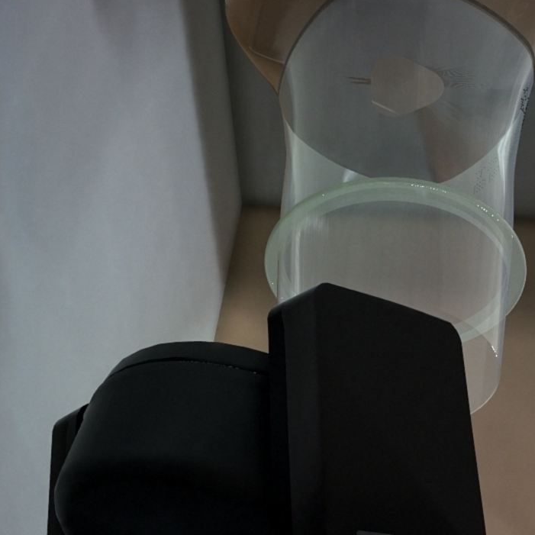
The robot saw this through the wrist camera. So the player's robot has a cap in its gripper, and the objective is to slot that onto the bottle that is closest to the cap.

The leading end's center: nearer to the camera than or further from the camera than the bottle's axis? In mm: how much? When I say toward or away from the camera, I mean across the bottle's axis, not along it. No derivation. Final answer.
Nearer, 9 mm
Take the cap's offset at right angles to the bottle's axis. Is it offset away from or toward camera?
Toward
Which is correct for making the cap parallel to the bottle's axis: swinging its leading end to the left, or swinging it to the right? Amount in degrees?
Left, 11 degrees
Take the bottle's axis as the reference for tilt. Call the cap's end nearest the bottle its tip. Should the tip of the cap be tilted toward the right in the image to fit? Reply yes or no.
no
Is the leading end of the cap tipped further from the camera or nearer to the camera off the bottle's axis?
Further
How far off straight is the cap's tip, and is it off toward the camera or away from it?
2°, away from the camera
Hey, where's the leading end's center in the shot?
(257, 449)
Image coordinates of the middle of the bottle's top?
(386, 374)
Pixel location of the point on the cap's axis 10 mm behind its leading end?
(229, 522)
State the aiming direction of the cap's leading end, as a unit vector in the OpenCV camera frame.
[0.30, -0.70, 0.65]
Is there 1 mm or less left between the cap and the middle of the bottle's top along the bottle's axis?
No
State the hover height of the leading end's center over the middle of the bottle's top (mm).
19 mm
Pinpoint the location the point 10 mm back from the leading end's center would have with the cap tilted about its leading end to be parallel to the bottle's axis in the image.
(245, 527)
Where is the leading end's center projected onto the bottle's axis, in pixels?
(379, 499)
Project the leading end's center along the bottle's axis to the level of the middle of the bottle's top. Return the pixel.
(276, 323)
